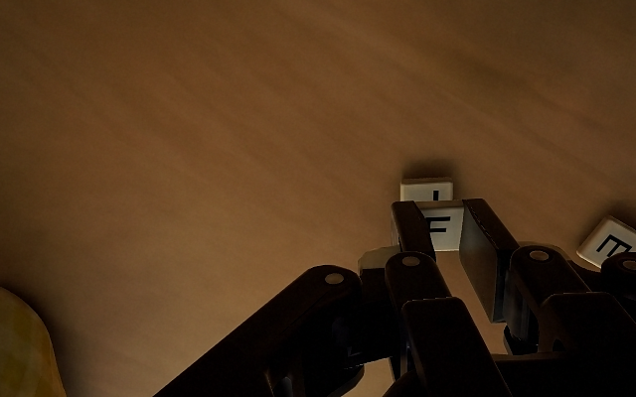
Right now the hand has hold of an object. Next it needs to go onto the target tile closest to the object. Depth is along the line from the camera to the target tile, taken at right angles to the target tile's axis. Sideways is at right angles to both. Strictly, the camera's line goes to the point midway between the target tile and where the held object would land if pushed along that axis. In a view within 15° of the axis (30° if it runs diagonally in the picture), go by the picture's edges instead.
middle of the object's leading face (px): [434, 222]
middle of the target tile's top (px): [427, 205]
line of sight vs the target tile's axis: 25 degrees
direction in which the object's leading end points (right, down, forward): [-0.01, -0.61, 0.80]
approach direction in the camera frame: [0.01, -0.37, 0.93]
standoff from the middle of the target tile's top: 24 mm
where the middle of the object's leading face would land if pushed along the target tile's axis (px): [421, 194]
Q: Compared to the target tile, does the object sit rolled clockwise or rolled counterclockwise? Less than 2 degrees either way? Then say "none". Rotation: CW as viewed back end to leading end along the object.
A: none
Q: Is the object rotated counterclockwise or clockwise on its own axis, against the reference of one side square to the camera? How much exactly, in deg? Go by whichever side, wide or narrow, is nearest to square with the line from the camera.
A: 17 degrees clockwise
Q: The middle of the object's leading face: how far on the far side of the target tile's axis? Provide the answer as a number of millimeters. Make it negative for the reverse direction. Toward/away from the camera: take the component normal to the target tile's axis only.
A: -5
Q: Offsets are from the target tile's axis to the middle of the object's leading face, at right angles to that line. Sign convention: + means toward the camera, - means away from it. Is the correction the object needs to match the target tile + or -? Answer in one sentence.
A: The correction is -.
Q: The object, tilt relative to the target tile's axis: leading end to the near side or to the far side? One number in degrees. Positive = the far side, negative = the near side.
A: -14
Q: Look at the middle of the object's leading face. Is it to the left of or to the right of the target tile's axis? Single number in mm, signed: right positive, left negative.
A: 0
